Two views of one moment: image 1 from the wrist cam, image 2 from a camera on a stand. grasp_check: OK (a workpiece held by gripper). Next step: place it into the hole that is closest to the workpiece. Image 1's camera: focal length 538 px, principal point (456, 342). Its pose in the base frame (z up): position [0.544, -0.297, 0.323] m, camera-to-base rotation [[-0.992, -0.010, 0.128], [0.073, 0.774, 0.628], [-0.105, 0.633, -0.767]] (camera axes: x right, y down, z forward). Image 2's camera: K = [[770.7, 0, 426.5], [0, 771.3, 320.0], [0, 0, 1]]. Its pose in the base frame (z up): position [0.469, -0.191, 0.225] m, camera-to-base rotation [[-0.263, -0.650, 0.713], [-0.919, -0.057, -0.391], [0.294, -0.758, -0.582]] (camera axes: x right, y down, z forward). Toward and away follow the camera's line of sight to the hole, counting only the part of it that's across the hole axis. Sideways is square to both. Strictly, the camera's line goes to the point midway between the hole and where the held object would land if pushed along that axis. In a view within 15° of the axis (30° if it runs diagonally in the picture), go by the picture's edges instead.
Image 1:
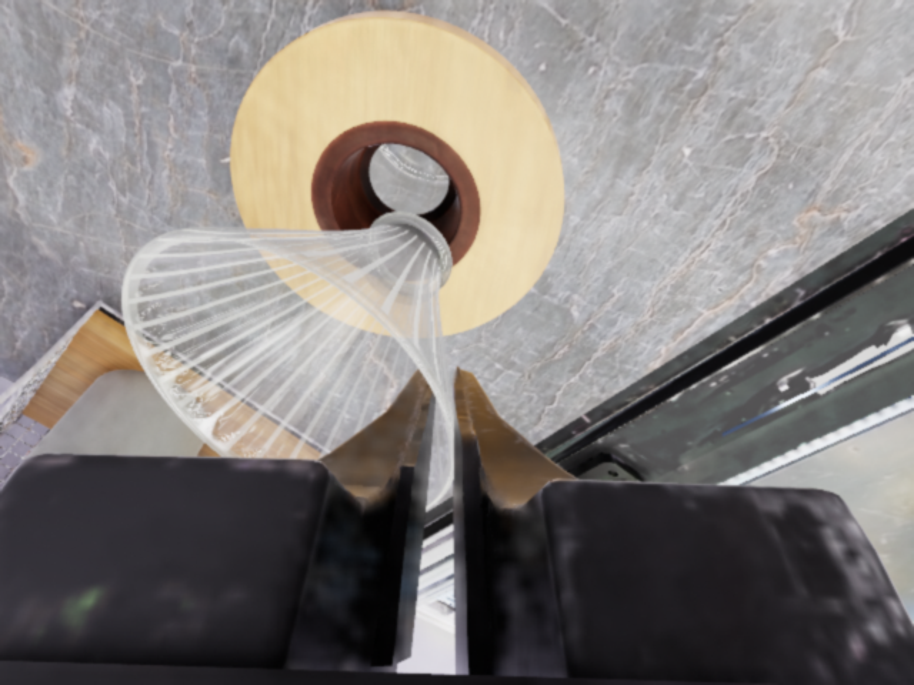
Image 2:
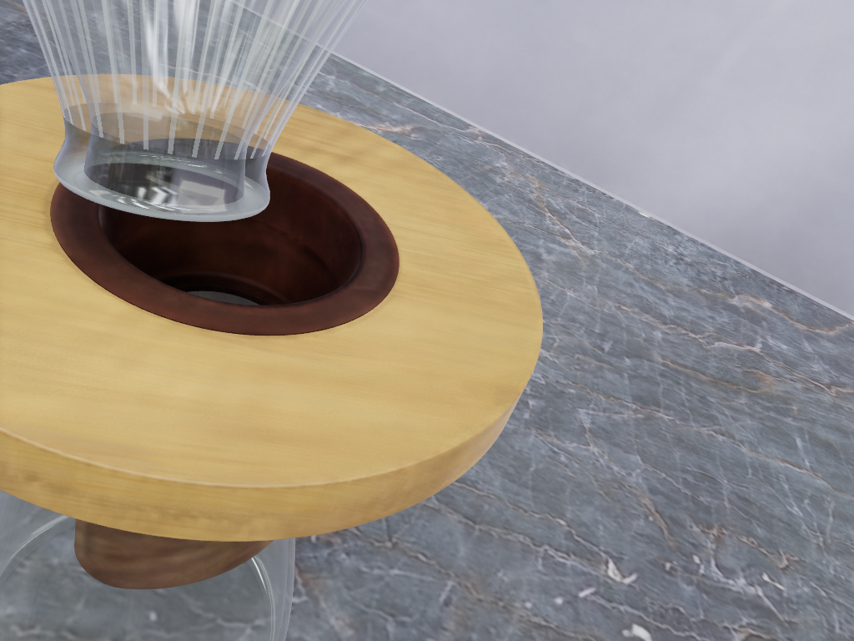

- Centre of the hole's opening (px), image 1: (395, 209)
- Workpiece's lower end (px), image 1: (409, 253)
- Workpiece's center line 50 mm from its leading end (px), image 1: (339, 334)
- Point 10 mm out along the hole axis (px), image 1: (389, 222)
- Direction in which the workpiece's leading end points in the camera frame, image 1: [0.35, -0.60, 0.72]
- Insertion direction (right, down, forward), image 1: [0.11, -0.63, 0.77]
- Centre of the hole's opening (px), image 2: (237, 222)
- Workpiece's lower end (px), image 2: (165, 188)
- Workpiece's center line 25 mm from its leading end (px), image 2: (182, 31)
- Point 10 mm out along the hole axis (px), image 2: (246, 175)
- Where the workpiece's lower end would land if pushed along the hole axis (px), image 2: (161, 231)
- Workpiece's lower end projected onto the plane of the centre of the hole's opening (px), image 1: (413, 242)
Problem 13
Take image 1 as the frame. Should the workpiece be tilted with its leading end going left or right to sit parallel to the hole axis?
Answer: Left
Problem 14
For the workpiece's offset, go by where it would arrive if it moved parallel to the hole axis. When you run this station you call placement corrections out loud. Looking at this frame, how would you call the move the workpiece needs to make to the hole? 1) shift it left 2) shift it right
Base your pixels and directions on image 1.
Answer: 1
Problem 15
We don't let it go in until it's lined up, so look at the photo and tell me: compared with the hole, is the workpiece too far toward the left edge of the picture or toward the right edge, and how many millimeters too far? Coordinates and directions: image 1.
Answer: Toward the right edge, 10.6 mm
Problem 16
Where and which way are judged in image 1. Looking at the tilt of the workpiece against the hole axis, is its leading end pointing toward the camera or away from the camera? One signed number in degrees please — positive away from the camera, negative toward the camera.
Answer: -6
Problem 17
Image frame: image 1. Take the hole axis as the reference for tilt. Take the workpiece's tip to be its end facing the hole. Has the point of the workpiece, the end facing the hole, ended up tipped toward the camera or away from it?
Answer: Toward the camera
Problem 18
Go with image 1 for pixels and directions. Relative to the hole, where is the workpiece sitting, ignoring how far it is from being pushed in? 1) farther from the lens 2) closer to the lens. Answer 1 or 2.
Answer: 1
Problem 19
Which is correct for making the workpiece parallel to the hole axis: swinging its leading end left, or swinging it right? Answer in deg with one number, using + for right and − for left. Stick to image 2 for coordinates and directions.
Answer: -1
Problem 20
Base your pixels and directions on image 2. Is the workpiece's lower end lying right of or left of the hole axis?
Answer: Left
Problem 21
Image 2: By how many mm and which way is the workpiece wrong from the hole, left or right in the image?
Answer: 12.6 mm left
